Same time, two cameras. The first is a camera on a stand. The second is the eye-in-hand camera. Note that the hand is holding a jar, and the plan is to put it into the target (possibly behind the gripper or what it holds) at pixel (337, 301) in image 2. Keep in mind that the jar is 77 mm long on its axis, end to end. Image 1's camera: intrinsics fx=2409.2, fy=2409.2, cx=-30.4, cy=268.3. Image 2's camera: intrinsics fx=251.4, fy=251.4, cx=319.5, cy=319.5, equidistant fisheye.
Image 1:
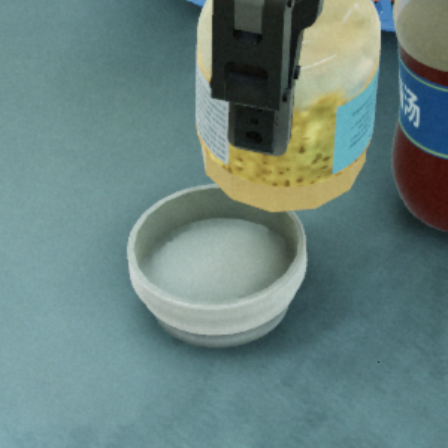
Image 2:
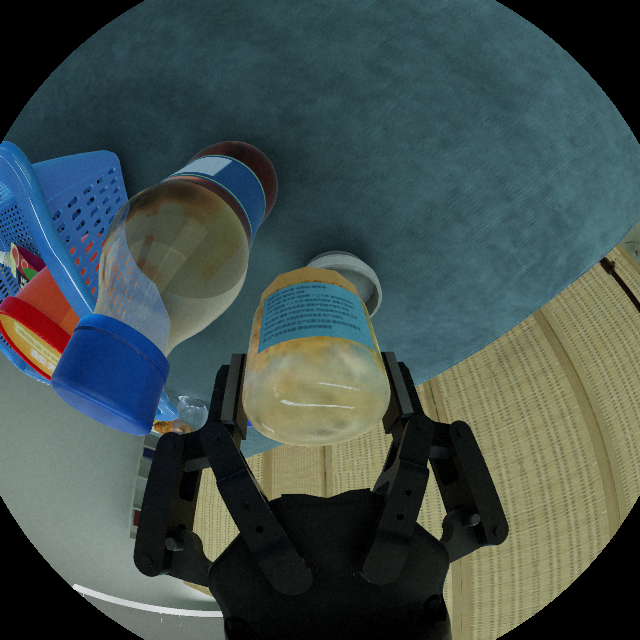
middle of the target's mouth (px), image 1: (216, 243)
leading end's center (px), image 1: (282, 152)
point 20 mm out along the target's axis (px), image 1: (213, 206)
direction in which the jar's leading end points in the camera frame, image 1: [0.06, 0.66, 0.75]
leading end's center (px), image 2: (310, 310)
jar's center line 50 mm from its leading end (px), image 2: (315, 378)
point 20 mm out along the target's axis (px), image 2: (339, 321)
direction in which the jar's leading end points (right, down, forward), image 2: [-0.07, -0.68, 0.73]
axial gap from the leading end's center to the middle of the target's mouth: 32.2 mm
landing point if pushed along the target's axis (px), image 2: (310, 277)
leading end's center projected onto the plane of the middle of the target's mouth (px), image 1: (286, 212)
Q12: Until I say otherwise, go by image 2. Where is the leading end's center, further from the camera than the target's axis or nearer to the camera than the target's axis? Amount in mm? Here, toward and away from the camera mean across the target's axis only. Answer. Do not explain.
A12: nearer, 25.1 mm
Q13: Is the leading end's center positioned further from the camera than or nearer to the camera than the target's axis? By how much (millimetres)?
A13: nearer, 25.1 mm
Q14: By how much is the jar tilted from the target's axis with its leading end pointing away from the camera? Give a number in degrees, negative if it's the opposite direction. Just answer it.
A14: 4.9
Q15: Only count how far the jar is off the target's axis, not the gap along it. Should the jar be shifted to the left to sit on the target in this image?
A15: No
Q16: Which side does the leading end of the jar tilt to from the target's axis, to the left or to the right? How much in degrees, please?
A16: left, 3.5°
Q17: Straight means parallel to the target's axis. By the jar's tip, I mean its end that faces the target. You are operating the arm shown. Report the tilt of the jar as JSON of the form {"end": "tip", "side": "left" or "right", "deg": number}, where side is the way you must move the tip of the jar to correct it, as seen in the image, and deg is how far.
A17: {"end": "tip", "side": "right", "deg": 3.5}
